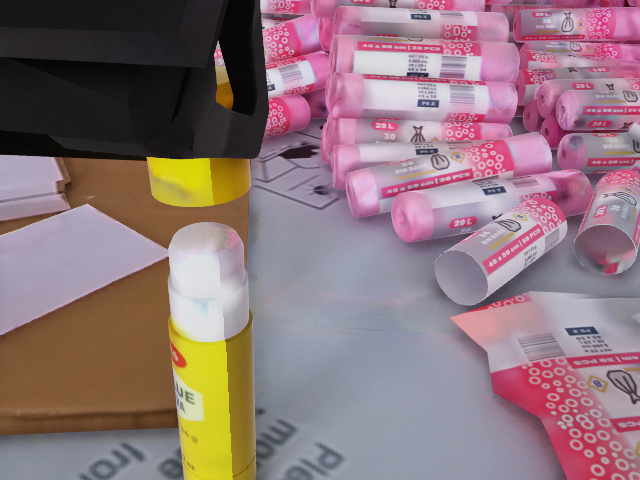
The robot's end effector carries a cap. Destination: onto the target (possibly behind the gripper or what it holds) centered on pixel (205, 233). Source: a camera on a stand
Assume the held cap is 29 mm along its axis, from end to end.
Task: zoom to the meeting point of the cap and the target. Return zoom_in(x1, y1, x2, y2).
zoom_in(130, 140, 270, 280)
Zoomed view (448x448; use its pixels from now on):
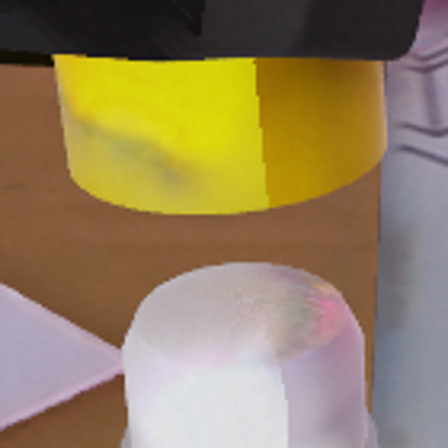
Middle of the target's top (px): (240, 298)
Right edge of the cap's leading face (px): (387, 136)
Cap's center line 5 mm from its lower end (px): (223, 92)
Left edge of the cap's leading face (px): (68, 162)
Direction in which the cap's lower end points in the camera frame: [0.02, 0.89, 0.46]
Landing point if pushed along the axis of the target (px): (239, 298)
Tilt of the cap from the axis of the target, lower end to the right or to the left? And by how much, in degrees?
2 degrees right
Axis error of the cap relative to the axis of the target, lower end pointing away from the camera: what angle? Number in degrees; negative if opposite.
-4
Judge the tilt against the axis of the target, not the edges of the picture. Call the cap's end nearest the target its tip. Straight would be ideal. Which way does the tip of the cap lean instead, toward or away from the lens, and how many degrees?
Toward the lens, 4°
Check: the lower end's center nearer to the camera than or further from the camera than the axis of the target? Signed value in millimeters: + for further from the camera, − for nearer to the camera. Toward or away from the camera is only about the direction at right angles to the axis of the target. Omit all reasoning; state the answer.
0
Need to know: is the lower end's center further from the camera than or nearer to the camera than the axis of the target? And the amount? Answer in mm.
0 mm
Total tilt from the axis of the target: 4 degrees
